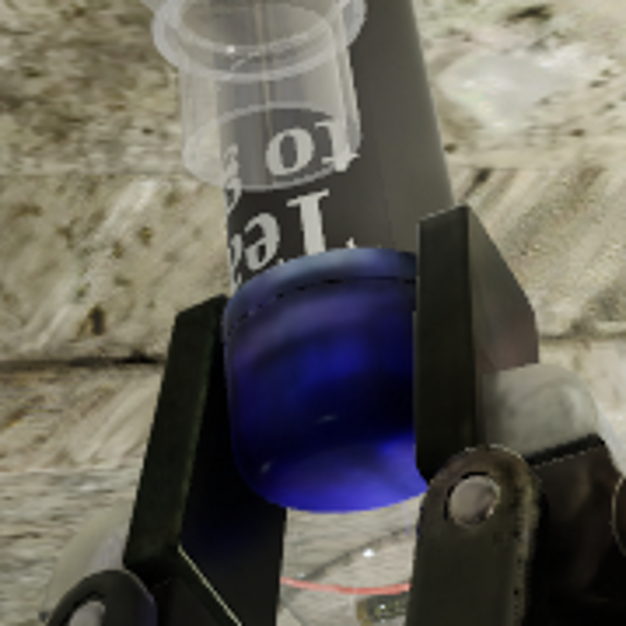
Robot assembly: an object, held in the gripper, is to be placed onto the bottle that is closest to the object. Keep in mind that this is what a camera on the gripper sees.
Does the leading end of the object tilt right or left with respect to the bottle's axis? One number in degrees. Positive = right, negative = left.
1
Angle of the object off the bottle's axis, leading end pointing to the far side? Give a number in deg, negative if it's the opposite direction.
5
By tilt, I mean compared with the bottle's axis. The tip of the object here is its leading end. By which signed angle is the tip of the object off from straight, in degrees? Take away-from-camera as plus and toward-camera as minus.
+5°
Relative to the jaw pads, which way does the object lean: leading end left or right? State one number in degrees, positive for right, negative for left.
0
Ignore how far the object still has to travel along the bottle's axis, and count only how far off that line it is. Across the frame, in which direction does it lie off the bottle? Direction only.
right
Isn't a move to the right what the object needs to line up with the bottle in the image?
No
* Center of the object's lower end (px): (341, 308)
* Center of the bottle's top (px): (272, 148)
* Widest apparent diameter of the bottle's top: 180 px
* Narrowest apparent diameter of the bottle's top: 87 px
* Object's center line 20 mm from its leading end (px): (360, 470)
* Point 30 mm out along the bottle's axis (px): (297, 365)
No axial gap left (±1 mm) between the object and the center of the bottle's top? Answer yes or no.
No
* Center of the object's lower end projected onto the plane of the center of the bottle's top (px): (318, 143)
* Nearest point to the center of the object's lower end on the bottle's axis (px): (291, 315)
